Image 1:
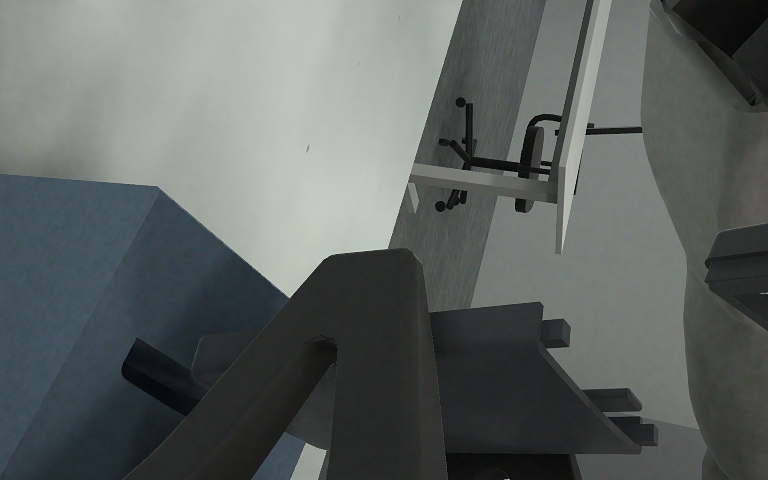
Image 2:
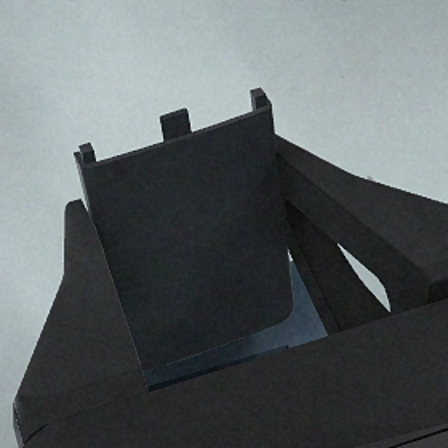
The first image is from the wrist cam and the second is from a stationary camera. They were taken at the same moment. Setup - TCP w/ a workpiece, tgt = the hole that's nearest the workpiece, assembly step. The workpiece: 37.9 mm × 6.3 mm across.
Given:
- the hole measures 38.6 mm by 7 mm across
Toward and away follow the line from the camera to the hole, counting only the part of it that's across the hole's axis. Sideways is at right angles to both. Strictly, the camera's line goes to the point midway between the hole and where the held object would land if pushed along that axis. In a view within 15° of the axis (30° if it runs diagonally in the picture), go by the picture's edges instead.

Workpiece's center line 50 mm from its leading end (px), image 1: (541, 392)

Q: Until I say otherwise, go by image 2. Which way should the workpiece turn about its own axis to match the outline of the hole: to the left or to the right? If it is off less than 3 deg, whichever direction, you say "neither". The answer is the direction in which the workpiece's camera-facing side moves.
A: neither
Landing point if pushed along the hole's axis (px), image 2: (210, 369)

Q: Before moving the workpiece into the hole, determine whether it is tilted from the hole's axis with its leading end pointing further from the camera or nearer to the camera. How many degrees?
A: Nearer, 10 deg

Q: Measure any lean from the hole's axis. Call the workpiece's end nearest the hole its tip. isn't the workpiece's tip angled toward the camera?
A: yes
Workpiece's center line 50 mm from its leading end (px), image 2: (180, 161)
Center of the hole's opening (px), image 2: (212, 381)

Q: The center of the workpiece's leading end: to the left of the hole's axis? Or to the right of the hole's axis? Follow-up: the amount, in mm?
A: Left, 0.5 mm
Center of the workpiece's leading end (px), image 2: (212, 341)

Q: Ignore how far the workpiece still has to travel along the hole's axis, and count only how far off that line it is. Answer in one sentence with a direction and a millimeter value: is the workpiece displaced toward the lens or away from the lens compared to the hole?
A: It is displaced 3.0 mm away from the lens.

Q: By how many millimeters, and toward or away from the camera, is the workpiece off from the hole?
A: 3.0 mm away from the camera.
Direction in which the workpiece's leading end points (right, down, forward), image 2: [0.14, 0.73, 0.67]
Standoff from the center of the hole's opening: 11.5 mm
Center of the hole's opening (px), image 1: (203, 402)
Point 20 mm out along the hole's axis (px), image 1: (289, 428)
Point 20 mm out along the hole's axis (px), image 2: (215, 331)
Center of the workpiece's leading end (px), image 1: (261, 402)
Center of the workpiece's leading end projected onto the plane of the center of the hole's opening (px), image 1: (213, 388)

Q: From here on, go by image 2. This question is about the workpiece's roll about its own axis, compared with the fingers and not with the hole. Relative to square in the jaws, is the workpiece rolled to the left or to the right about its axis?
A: Right

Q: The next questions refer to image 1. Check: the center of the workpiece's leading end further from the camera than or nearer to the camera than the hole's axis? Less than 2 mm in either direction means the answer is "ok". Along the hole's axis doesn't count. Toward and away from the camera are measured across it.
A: ok

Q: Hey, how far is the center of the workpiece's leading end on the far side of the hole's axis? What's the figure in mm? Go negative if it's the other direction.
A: 1.2

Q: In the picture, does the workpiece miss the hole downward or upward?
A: It misses upward in the picture.

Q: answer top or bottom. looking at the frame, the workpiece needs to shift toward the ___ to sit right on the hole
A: bottom
